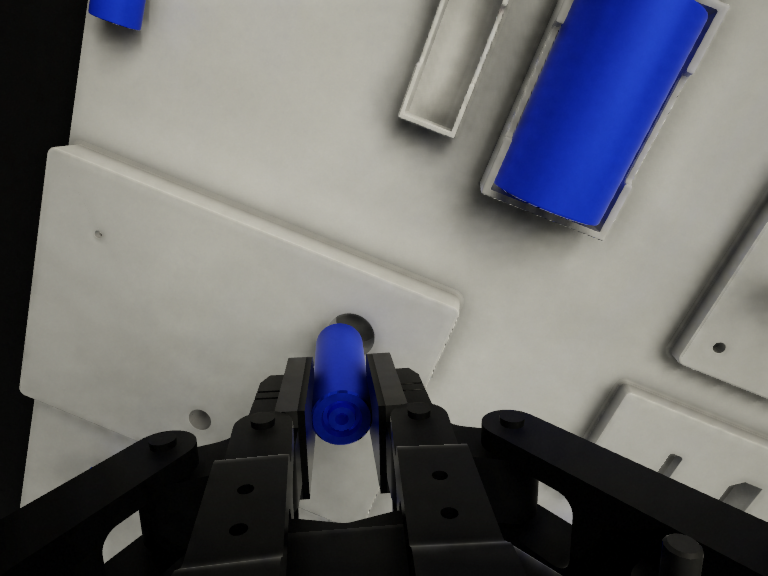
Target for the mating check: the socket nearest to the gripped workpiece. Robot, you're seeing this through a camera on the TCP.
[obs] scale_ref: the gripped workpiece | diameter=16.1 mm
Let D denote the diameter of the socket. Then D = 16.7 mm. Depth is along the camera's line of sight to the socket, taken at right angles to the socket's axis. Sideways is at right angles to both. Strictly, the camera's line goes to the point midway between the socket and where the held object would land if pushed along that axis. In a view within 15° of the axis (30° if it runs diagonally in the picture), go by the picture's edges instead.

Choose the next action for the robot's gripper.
Swing the gripped workpiece's rear end 11° left and 8° farther from the camera, pivoting on its leading end. Move the gripped workpiece 2.1 mm right and 3.4 mm closer to the camera. Then push it straight in.
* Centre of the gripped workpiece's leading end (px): (339, 344)
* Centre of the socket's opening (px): (350, 336)
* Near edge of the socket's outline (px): (360, 316)
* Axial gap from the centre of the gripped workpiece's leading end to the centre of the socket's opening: 3.0 mm
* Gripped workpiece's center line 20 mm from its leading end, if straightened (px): (324, 371)
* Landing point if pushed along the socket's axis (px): (341, 340)
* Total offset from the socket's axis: 3.9 mm
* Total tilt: 14°
